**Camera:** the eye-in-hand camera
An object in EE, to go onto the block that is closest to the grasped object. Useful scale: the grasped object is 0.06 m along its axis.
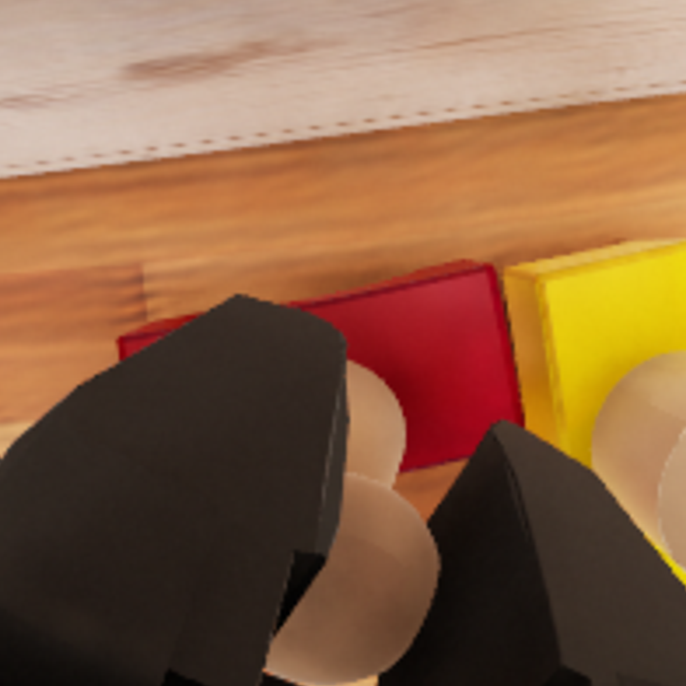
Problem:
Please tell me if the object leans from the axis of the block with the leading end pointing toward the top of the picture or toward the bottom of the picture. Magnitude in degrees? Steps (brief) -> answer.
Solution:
Leading end at (322, 436)
50 mm back along its center line: (326, 577)
If it were straight, that would be at (309, 563)
The difference has a component of 13.3 px toward the bottom of the picture
At about 9.86 px/mm, that's 13.3 / 9.86 = 1.3 mm
Its tail end leans asin(1.3 / 50) = 1° that way, so its leading end points toward the top of the picture
Answer: Up, 1°
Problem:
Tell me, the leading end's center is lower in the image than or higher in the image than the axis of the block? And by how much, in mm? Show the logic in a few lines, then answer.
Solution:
Leading end at (322, 436), block at (321, 397)
Gap along the axis ≈ 5.4 mm
Pushed straight on, it lands at (323, 427)
Its miss has a component of 30.2 px toward the bottom of the picture
Scale that way ≈ 6.28 px/mm
Offset = 30.2 / 6.28 = 4.8 mm
Answer: Lower, 4.8 mm
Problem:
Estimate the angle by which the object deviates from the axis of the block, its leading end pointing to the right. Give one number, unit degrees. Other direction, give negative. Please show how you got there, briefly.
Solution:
Leading end at (322, 436)
50 mm back along its center line: (326, 577)
If it were straight, that would be at (309, 563)
The difference has a component of 17.1 px to the right
At about 11.24 px/mm, that's 17.1 / 11.24 = 1.5 mm
Its tail end leans asin(1.5 / 50) = 2° that way, so its leading end points to the left
Answer: -2
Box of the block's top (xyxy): [113, 261, 531, 517]
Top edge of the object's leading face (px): (322, 356)
